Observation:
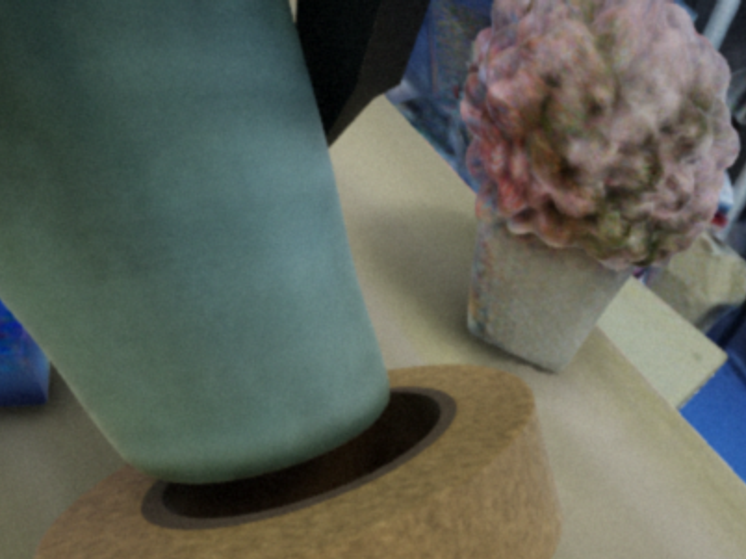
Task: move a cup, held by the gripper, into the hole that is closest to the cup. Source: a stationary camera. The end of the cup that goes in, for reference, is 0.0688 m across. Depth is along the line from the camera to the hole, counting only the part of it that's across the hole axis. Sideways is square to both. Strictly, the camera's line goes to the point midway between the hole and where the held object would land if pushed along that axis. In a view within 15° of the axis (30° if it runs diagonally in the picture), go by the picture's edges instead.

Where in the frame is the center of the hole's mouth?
(310, 444)
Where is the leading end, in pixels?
(274, 428)
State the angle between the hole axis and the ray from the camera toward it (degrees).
72
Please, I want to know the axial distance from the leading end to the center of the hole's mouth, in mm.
2.7
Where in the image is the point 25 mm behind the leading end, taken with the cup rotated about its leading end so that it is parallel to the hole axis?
(225, 338)
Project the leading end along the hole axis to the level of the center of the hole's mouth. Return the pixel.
(279, 436)
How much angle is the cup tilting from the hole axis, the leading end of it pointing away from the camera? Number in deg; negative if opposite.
3
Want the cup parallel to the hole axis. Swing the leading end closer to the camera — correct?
Yes
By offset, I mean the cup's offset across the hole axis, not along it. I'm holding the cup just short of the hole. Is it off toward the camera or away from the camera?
It's off away from the camera.
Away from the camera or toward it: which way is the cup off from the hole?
away
